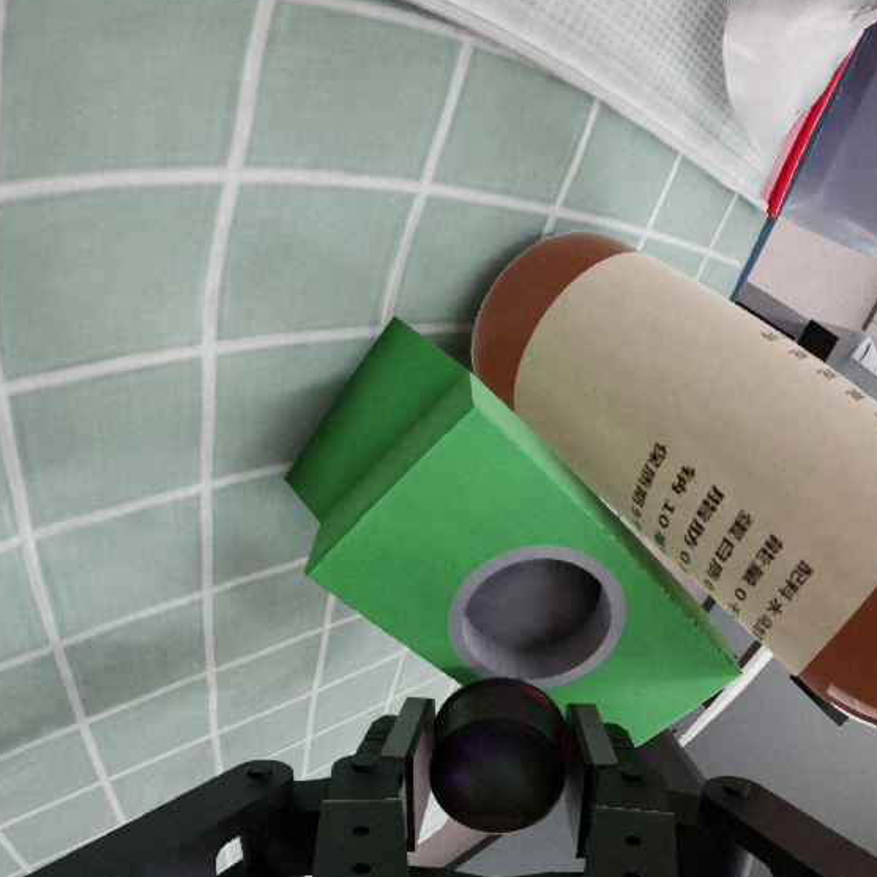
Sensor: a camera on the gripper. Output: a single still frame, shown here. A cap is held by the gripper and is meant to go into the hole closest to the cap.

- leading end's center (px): [499, 738]
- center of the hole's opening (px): [537, 623]
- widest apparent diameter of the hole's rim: 150 px
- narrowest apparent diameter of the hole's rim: 119 px
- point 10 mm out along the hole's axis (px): [543, 650]
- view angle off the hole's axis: 38°
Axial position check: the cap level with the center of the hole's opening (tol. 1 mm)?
no
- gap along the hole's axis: 11 mm
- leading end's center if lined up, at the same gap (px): [543, 653]
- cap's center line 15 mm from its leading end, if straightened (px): [504, 785]
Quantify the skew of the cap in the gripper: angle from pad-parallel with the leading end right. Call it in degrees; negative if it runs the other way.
1
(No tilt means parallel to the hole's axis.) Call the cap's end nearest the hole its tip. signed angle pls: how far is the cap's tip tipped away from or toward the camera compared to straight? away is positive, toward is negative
+20°
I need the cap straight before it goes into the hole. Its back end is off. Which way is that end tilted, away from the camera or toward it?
Toward the camera.
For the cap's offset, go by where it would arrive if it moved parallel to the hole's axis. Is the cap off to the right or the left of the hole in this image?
The left
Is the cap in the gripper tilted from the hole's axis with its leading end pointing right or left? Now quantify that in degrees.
3° right
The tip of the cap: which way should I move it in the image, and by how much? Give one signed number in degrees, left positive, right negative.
3°
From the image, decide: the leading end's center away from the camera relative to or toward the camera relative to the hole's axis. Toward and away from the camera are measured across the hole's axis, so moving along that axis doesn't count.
away
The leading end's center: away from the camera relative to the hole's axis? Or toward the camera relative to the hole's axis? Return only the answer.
away
